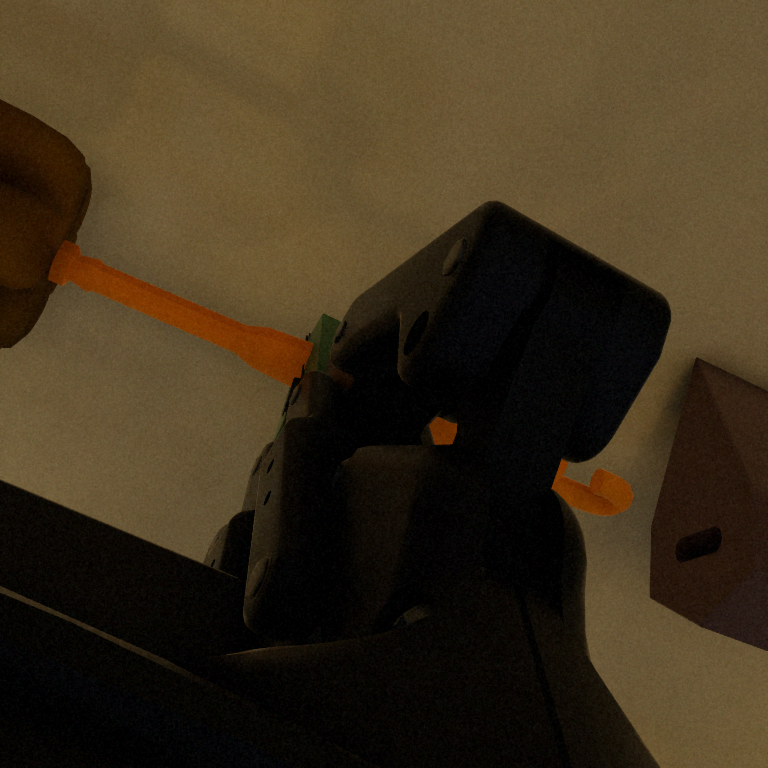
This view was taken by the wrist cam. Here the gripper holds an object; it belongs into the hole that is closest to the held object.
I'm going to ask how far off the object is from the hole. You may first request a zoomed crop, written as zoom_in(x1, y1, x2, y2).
zoom_in(508, 370, 768, 630)
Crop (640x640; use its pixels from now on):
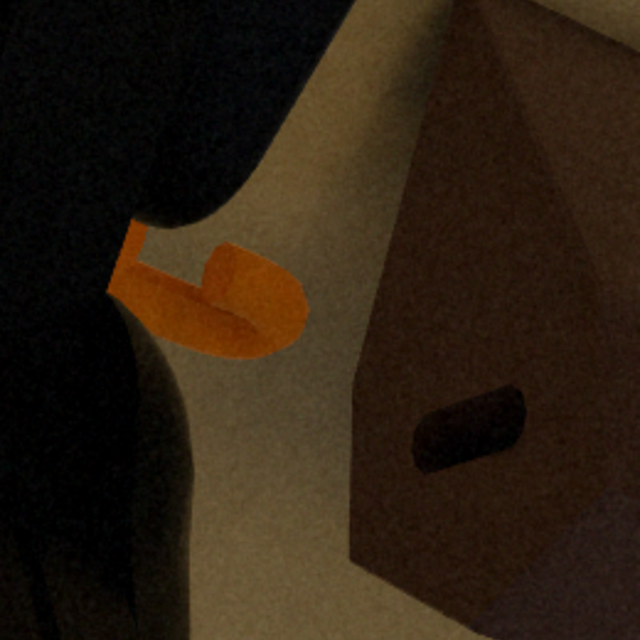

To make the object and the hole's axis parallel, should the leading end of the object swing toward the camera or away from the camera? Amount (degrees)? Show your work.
If it were straight, the object would be seen about 56° from end-on
It's seen about 55° from end-on
Its back end leans 56 - 55 = 1° toward the camera, so its leading end points away from the camera
Final answer: toward, 1°

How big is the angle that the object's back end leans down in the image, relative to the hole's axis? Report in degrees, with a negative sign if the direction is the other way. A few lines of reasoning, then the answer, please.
Leading end at (288, 332)
10 mm back along its center line: (214, 300)
If it were straight, that would be at (212, 302)
The difference has a component of 2.0 px up in the image
At about 9.31 px/mm, that's 2.0 / 9.31 = 0.2 mm
Its back end leans asin(0.2 / 10) = 1° that way, so its leading end points down in the image
Final answer: -1

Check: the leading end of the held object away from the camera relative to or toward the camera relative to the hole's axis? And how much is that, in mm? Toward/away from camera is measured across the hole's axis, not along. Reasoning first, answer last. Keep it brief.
Leading end at (288, 332), hole at (467, 430)
Gap along the axis ≈ 27.1 mm
Pushed straight in, it lands at (484, 412)
Its miss has a component of 10.0 px toward the camera
Scale that way ≈ 6.13 px/mm
Offset = 10.0 / 6.13 = 1.6 mm
Final answer: toward, 1.6 mm

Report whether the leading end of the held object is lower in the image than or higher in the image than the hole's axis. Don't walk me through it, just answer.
higher

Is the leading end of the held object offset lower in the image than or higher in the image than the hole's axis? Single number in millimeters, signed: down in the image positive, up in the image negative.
-2.6

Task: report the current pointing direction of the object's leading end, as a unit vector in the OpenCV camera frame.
[0.88, 0.39, 0.27]
